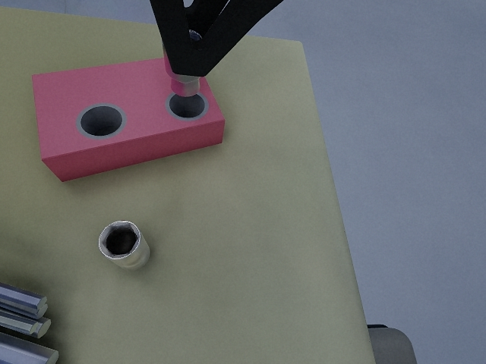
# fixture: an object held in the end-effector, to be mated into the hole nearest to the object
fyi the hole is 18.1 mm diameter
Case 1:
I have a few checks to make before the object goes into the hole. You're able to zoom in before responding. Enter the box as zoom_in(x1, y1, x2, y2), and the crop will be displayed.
zoom_in(130, 60, 230, 160)
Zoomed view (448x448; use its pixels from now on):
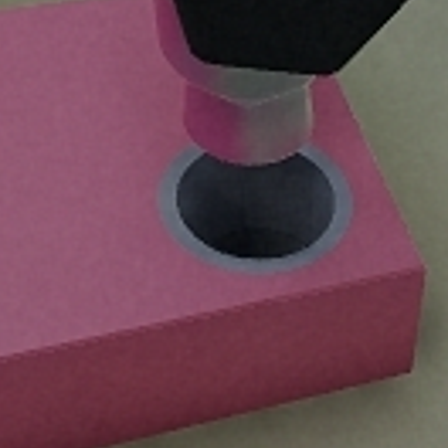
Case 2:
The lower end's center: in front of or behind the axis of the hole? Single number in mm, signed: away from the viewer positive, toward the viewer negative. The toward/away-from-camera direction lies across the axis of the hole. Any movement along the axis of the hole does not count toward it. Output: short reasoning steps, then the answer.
Lower end at (248, 118), hole at (256, 199)
Gap along the axis ≈ 8.3 mm
Pushed straight in, it lands at (250, 173)
Its miss has a component of 25.8 px away from the viewer
Scale that way ≈ 6.44 px/mm
Offset = 25.8 / 6.44 = 4.0 mm
Final answer: +4.0
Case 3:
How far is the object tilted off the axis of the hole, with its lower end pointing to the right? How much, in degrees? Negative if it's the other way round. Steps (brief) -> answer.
Lower end at (248, 118)
10 mm back along its center line: (245, 44)
If it were straight, that would be at (245, 44)
The difference has a component of 0.1 px to the right
At about 9.82 px/mm, that's 0.1 / 9.82 = 0.0 mm
Its top leans asin(0.0 / 10) = 0° that way
Final answer: 0
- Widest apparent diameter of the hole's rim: 159 px
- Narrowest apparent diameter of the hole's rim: 117 px
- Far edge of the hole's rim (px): (254, 141)
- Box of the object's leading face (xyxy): [182, 73, 313, 166]
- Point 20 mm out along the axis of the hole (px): (250, 58)
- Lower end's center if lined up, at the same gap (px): (254, 145)
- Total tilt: 0°
